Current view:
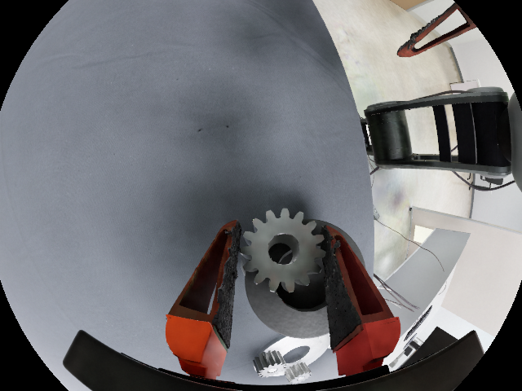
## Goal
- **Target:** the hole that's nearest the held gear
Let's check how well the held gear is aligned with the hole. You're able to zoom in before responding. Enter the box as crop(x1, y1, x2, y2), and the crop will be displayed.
crop(200, 170, 420, 390)
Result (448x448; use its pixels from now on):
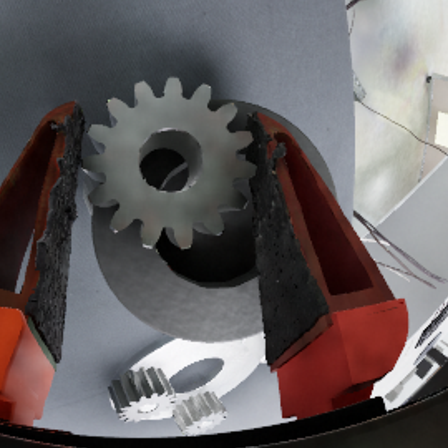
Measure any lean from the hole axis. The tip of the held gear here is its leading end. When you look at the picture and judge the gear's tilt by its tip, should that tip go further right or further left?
The tip should go further right.
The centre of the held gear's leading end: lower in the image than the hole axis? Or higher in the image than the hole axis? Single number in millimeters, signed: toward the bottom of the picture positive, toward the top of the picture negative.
-15
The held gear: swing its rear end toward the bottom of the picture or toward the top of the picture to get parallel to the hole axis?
up
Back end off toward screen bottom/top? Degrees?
Toward screen bottom, 2.8°
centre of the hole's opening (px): (221, 219)
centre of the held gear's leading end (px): (163, 172)
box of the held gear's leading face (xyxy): [93, 105, 232, 242]
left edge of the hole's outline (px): (149, 222)
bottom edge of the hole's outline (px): (224, 288)
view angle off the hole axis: 9.8°
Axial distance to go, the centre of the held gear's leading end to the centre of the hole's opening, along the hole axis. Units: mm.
Can't tell exactly when looking along the axis: about 2 to 15 mm. A look from the side would help.
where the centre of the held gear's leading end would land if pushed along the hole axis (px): (163, 175)
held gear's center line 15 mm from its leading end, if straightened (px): (164, 163)
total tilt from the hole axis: 4.0°
